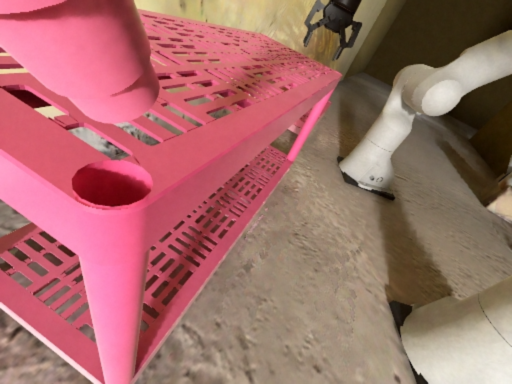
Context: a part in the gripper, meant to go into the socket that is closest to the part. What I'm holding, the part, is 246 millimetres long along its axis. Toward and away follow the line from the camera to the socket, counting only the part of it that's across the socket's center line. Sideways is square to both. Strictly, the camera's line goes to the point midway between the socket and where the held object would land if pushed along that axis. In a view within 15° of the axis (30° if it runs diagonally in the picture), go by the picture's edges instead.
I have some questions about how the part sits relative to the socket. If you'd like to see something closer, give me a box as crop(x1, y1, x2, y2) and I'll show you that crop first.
crop(0, 20, 250, 270)
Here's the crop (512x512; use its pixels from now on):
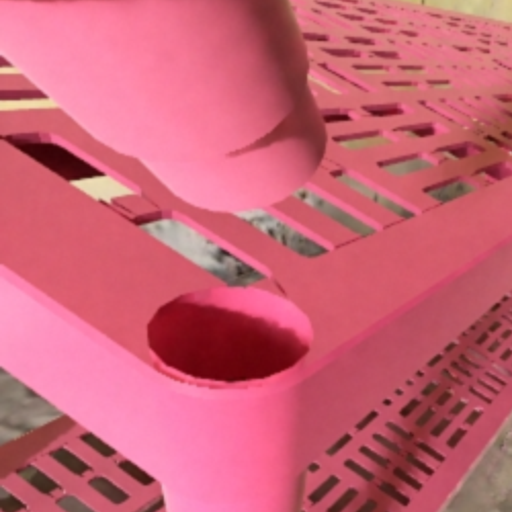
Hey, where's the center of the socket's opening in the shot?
[236, 330]
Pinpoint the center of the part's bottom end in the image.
[242, 142]
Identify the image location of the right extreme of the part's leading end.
[327, 133]
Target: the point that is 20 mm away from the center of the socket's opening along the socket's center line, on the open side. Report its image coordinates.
[233, 213]
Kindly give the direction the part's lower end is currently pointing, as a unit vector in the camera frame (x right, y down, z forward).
[-0.06, 0.31, 0.95]
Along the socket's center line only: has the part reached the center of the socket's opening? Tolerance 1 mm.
no
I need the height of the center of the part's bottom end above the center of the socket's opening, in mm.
30.8
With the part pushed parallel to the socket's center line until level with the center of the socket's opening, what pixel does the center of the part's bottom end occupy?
[244, 346]
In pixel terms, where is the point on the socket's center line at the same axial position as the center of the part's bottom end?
[231, 127]
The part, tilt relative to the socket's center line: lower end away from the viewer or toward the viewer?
away
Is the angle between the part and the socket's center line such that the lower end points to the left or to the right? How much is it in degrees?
25 degrees right
